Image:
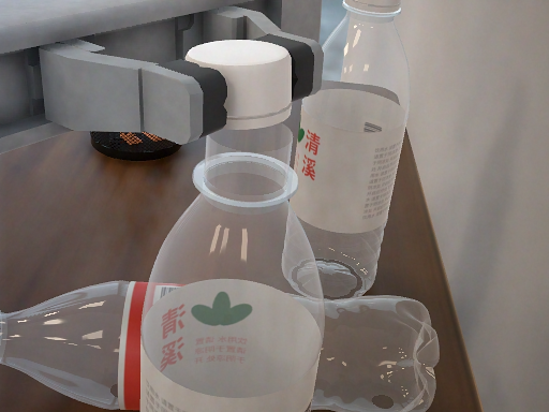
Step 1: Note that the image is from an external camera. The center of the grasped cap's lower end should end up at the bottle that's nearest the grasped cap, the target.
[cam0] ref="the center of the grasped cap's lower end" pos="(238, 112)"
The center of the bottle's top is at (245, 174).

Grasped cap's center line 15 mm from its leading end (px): (238, 62)
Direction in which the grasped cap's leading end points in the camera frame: [-0.01, 0.90, 0.43]
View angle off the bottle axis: 61.8 degrees
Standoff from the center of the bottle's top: 20.5 mm
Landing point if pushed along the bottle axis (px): (234, 172)
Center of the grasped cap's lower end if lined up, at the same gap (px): (251, 113)
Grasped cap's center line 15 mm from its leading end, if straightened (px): (242, 64)
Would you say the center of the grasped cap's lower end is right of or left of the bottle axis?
Left
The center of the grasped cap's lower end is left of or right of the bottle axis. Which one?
Left
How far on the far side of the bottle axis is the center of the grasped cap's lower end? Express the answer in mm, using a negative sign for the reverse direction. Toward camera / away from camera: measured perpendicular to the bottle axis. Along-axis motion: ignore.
0.6
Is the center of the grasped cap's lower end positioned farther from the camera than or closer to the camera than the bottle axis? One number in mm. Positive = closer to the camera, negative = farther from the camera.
-0.6
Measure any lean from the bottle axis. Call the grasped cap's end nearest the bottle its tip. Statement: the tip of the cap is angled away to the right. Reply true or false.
true
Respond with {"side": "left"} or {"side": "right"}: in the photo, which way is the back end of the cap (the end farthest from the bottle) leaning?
{"side": "left"}
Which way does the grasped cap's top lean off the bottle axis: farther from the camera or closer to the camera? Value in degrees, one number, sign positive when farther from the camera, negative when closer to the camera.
4.9
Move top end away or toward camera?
toward
